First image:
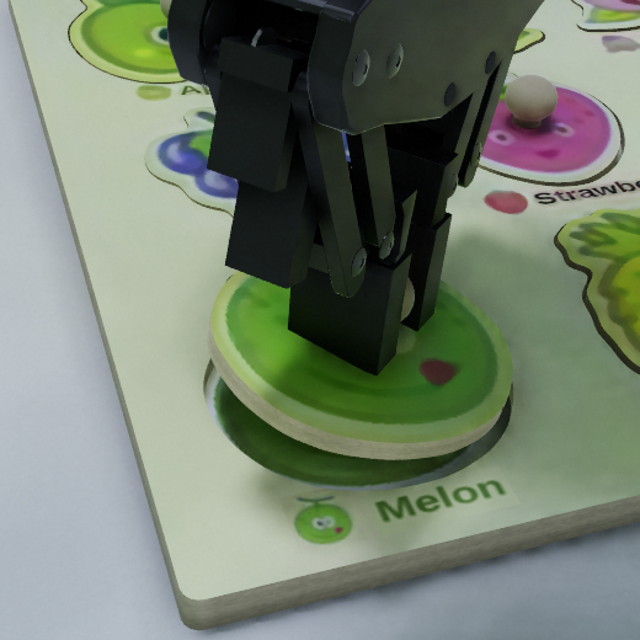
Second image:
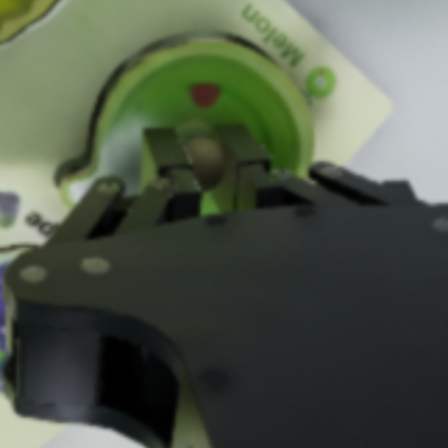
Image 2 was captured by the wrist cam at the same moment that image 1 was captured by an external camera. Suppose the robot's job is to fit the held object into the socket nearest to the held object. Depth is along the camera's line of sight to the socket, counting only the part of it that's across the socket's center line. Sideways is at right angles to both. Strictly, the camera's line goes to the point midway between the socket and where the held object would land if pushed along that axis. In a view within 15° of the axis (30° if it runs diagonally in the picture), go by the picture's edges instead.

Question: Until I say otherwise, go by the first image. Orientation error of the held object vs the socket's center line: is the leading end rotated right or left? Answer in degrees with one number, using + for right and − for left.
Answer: -10

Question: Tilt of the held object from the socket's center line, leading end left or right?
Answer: left

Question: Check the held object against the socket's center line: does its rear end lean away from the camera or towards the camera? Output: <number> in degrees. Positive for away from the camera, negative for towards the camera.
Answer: +1
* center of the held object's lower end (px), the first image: [345, 329]
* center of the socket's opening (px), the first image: [347, 358]
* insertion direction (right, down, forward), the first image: [-0.07, 0.80, 0.60]
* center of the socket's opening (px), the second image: [179, 154]
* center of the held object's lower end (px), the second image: [187, 167]
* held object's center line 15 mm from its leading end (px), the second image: [201, 186]
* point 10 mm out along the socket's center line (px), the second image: [192, 171]
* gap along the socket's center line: 6.6 mm
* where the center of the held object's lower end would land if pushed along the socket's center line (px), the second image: [179, 156]
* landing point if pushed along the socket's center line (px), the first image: [343, 357]

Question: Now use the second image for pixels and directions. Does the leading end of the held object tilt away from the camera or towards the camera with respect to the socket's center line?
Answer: away

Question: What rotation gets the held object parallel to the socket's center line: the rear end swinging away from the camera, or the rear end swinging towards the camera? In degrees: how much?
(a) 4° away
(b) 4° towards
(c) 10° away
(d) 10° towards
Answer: c
